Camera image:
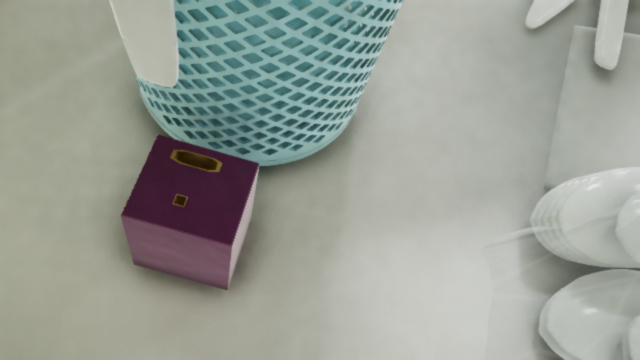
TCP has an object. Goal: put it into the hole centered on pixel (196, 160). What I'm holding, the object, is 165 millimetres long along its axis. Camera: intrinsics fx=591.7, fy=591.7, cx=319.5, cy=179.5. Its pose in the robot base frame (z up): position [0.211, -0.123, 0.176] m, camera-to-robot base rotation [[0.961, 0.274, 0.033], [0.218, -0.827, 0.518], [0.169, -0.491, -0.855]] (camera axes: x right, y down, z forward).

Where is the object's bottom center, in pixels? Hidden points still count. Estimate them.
(158, 81)
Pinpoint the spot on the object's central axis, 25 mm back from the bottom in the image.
(143, 15)
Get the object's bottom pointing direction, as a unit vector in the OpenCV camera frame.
[-0.14, 0.33, 0.93]
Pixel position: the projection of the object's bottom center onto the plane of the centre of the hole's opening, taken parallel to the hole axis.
(166, 157)
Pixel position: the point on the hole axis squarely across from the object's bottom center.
(194, 85)
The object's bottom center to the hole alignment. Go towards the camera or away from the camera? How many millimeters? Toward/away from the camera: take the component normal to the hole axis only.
Towards, 1.5 mm
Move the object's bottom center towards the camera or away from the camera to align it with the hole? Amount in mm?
Towards, 1.5 mm
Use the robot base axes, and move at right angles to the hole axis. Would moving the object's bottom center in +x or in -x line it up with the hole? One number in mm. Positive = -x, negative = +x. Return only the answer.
-7.9
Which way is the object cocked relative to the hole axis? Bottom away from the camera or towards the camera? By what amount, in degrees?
Away, 10°
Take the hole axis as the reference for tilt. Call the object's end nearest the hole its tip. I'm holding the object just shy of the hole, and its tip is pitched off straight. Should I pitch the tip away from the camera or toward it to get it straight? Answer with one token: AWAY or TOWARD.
TOWARD
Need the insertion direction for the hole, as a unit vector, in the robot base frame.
[0.00, 0.00, -1.00]
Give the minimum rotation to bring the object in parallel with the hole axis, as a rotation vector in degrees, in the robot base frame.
[-10, -1, 0]
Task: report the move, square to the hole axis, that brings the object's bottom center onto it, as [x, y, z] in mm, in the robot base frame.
[7.9, 1.6, 0.0]
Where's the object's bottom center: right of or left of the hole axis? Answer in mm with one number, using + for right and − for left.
-7.9
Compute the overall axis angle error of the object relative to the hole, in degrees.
10°
